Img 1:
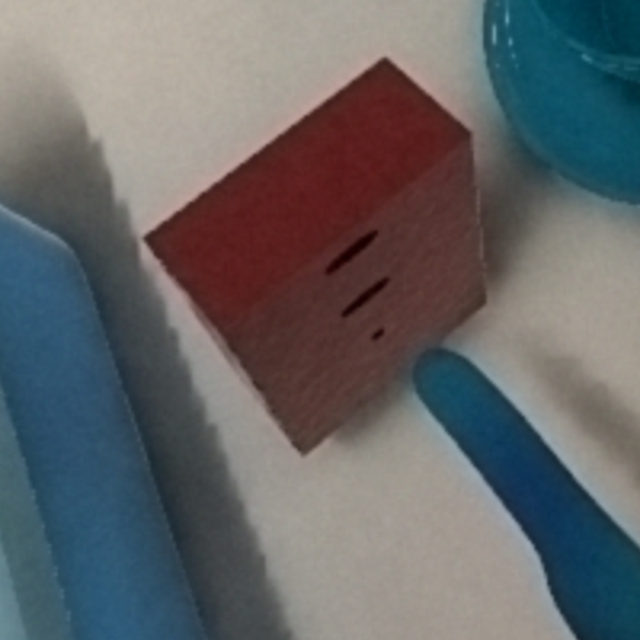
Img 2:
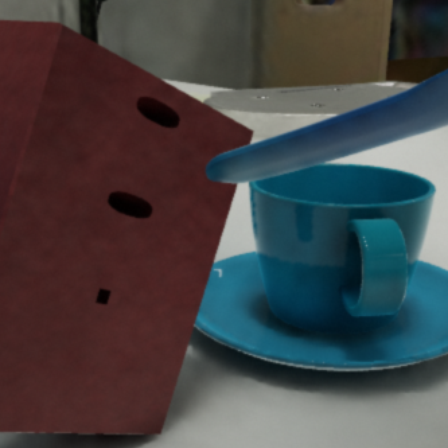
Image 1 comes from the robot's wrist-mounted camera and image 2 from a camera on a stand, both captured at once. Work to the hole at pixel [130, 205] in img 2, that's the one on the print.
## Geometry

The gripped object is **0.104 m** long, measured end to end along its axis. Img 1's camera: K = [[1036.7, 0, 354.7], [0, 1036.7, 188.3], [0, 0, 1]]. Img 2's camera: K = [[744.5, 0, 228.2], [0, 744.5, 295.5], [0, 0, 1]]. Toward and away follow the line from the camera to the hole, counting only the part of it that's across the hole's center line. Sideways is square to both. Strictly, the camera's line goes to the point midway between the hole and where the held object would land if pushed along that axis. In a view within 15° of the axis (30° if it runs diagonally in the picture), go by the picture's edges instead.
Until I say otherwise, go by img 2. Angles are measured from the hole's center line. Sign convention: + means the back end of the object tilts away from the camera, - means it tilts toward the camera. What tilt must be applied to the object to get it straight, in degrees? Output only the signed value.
+4
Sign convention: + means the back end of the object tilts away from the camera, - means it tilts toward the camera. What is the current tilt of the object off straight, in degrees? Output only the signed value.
-4
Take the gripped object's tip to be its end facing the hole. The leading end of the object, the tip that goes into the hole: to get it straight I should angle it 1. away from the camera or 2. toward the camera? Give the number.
2
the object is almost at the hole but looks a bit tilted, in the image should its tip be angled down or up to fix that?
its tip should be angled up.
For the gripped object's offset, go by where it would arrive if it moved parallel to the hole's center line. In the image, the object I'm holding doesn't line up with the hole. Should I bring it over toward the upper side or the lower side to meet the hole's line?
lower
